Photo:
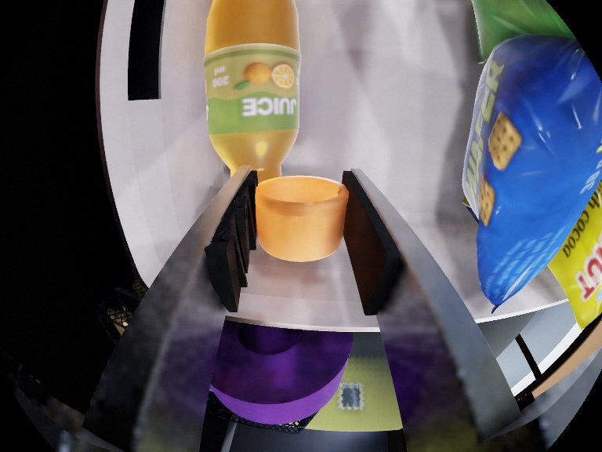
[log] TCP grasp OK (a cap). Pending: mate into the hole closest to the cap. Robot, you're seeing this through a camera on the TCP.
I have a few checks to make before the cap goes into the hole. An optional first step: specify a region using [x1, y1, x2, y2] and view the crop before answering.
[170, 192, 430, 452]
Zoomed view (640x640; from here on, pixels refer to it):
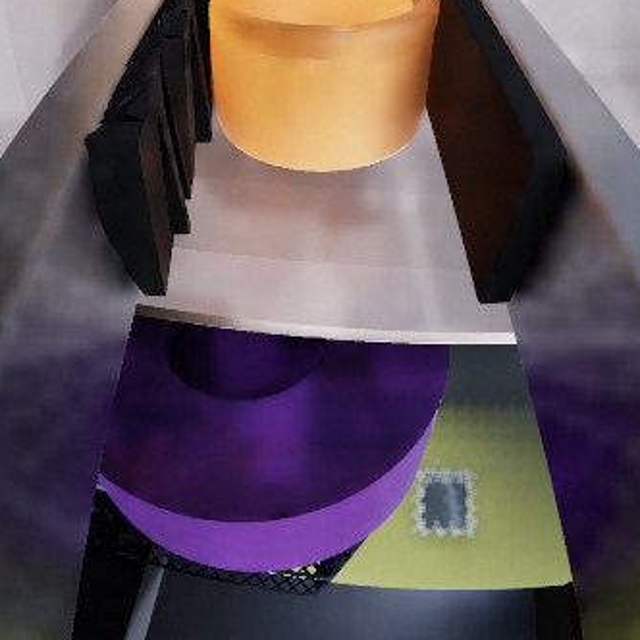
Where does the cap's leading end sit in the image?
(320, 115)
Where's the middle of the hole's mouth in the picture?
(243, 330)
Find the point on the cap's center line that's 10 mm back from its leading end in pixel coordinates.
(320, 52)
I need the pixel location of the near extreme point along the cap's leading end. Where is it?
(332, 176)
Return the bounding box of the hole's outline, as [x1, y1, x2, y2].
[160, 271, 327, 400]
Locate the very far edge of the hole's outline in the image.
(243, 271)
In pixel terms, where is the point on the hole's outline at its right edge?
(327, 325)
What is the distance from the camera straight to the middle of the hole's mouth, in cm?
11.1 cm
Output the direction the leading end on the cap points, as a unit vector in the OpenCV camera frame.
[-0.01, 0.89, 0.46]
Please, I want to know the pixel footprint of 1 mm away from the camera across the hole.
4.0
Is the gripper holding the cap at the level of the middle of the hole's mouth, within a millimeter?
No
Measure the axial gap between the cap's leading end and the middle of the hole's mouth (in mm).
45
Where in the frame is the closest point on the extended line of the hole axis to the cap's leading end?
(219, 126)
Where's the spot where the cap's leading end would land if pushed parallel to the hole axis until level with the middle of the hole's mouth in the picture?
(318, 318)
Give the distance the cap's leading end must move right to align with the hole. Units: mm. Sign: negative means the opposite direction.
-15
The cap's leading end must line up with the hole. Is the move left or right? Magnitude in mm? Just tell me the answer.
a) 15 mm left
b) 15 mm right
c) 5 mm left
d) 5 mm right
a
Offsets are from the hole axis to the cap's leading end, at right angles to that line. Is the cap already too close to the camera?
No
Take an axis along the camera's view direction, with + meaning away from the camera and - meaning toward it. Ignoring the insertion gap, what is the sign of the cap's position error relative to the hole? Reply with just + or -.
+
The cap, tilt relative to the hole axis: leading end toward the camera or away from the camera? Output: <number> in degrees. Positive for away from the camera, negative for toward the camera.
1
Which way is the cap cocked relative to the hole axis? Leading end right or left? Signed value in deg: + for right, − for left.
0
